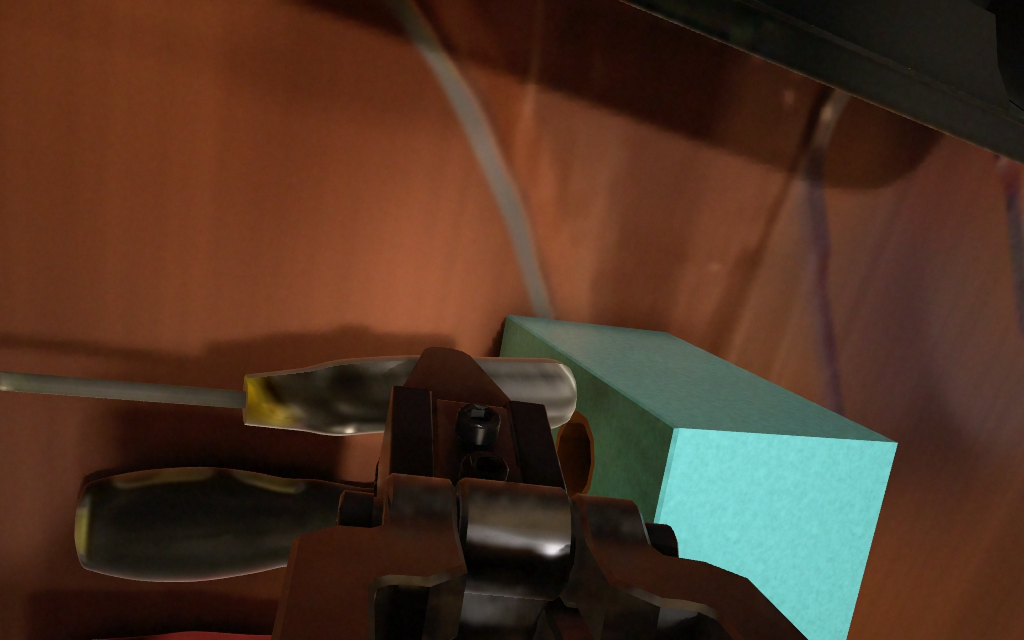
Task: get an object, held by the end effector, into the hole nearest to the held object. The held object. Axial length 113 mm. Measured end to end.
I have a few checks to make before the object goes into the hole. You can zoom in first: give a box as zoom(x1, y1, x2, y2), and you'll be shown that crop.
zoom(300, 180, 740, 620)
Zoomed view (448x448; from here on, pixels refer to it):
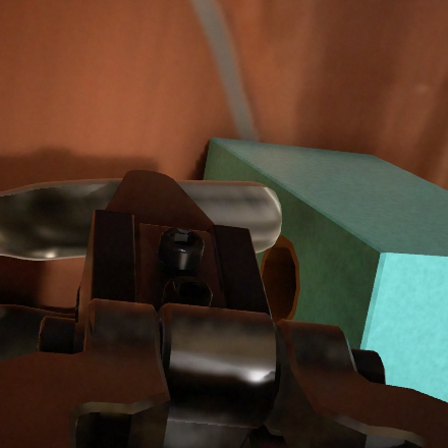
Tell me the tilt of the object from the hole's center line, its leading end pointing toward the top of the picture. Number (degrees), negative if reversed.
4
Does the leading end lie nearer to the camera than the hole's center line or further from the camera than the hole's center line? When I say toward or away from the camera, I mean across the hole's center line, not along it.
nearer
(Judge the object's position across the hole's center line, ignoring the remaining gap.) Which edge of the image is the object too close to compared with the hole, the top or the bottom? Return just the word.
top
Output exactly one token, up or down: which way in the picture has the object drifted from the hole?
up
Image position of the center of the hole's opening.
(278, 283)
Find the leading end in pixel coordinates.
(272, 218)
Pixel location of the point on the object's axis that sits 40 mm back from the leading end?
(45, 215)
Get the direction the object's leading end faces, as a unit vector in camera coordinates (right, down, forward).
[0.92, 0.04, 0.39]
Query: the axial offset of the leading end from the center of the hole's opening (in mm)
7 mm
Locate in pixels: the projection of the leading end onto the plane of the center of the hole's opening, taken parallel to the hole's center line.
(308, 220)
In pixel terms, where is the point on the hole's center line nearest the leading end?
(243, 282)
